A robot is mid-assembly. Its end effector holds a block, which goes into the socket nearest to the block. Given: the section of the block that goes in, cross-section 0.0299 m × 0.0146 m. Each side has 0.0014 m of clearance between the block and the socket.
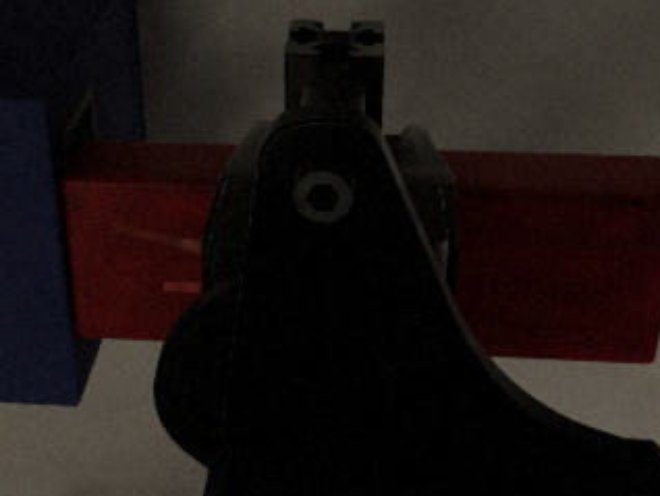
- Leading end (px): (78, 238)
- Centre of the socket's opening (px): (87, 207)
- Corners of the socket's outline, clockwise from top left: (91, 97), (106, 259), (83, 317), (64, 145)
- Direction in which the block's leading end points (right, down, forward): [-1.00, -0.05, 0.08]

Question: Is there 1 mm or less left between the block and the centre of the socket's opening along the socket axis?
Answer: Yes
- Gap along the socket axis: 0.7 mm
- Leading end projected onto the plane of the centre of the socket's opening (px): (74, 237)
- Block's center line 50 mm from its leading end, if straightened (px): (390, 250)

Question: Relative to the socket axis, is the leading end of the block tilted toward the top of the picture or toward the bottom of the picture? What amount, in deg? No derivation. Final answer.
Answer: Up, 0.8°

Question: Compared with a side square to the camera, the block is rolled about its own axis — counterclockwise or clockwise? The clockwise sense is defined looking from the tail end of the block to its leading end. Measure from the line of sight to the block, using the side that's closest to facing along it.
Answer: Counterclockwise

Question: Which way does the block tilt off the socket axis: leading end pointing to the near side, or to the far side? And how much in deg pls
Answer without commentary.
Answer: Near side, 0.4°

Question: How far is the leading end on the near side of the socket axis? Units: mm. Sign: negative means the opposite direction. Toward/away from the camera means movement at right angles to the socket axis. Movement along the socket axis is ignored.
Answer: +7.7

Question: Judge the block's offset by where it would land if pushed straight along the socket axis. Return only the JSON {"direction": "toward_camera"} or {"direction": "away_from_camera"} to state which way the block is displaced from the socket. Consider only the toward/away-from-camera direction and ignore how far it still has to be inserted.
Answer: {"direction": "toward_camera"}

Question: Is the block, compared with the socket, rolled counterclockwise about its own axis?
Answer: No
